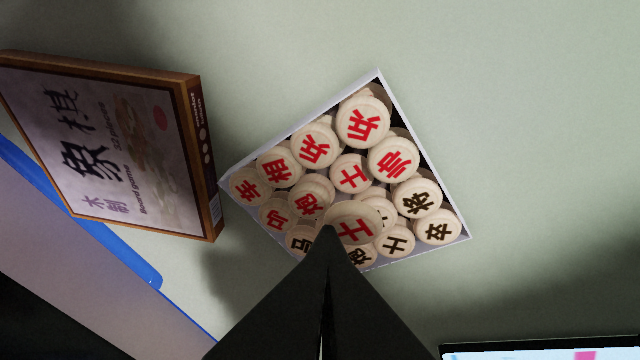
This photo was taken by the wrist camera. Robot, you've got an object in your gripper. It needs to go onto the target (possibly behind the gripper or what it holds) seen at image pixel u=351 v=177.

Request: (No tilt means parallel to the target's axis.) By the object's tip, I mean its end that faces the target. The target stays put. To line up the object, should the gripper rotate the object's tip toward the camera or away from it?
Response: Rotate the tip 8° away from the camera.
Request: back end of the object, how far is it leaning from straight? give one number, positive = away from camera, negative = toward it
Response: +8°
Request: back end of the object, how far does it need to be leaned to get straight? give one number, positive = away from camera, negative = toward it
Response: -8°
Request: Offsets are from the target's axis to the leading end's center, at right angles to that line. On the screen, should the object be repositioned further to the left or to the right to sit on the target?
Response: It should be repositioned further to the left.
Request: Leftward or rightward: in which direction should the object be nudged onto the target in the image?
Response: Leftward
